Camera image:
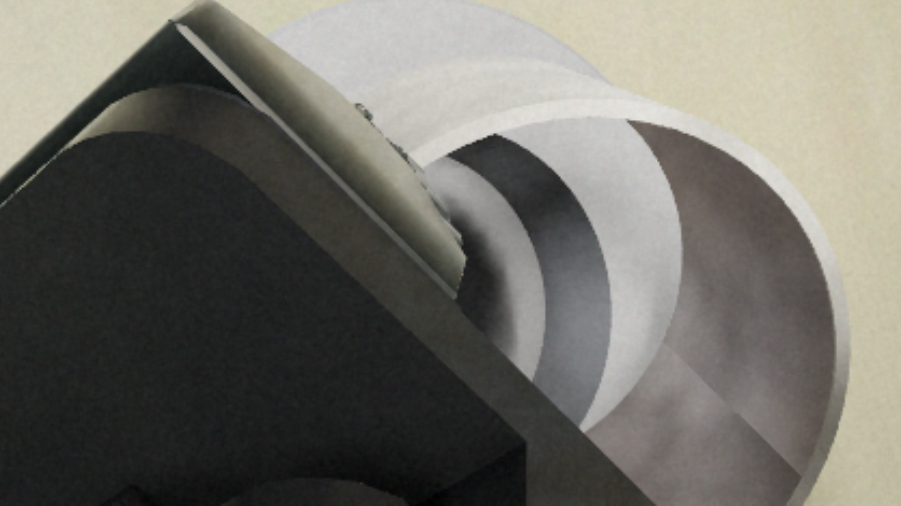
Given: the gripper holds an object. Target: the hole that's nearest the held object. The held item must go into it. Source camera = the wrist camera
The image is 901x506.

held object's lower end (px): [485, 281]
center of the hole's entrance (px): [461, 310]
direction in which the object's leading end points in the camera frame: [-0.24, -0.25, 0.94]
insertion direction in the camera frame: [-0.50, 0.11, 0.86]
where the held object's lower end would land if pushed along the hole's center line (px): [408, 286]
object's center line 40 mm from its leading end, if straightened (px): [625, 272]
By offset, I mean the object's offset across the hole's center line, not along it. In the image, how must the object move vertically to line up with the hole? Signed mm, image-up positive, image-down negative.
-5.3 mm
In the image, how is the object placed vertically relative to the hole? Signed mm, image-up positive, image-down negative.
+5.3 mm
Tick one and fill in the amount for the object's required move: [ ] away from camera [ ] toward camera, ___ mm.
Away from camera, 12.2 mm
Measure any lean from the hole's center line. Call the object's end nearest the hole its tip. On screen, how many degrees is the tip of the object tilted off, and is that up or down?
21°, up
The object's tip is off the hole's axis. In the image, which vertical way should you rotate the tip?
Down
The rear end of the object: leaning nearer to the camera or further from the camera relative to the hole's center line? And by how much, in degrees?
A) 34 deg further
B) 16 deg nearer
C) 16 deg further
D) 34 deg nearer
B
